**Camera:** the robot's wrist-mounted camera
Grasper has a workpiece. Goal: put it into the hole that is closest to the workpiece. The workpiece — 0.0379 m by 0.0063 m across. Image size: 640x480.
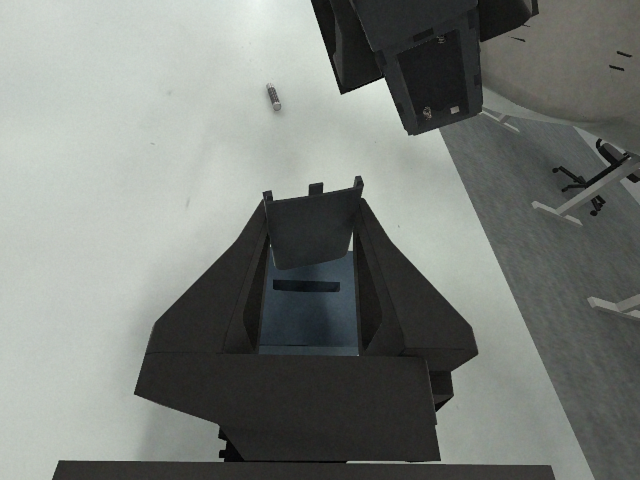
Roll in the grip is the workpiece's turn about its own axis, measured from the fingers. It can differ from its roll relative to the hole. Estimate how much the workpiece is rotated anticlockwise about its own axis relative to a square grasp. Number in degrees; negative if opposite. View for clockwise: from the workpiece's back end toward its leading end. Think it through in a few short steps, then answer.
Across its leading end, its midline runs from (277, 267) to (343, 254)
Square in the fingers, that would run from (276, 259) to (345, 261)
So it's rolled about 14° anticlockwise
=> 14
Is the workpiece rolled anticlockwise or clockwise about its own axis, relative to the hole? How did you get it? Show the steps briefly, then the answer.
Across its leading end, its midline runs from (277, 267) to (343, 254)
Matched to the hole, that would run from (276, 260) to (345, 261)
So it's rolled about 13° anticlockwise
=> anticlockwise
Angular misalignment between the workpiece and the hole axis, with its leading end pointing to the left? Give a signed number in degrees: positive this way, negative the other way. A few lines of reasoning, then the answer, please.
Leading end at (311, 260)
50 mm back along its center line: (314, 202)
If it were straight, that would be at (324, 201)
The difference has a component of 9.7 px to the left
At about 2.56 px/mm, that's 9.7 / 2.56 = 3.8 mm
Its back end leans asin(3.8 / 50) = 4° that way, so its leading end points to the right
=> -4
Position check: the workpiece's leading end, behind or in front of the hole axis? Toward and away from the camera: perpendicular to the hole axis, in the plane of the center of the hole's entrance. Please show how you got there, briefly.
Leading end at (311, 260), hole at (306, 286)
Gap along the axis ≈ 23.4 mm
Pushed straight in, it lands at (306, 279)
Its miss has a component of 6.3 px away from the viewer
Scale that way ≈ 1.6 px/mm
Offset = 6.3 / 1.6 = 3.9 mm
=> behind
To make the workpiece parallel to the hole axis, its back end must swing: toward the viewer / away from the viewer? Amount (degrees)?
away, 2°
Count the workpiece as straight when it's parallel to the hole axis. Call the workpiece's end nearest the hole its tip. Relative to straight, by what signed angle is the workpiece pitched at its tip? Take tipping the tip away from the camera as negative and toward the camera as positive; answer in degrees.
-2°
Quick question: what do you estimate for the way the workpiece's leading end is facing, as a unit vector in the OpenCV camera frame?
[-0.05, 0.51, 0.86]
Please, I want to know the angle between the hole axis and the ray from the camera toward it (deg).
24°
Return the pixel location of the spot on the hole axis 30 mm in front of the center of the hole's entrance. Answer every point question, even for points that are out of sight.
(312, 261)
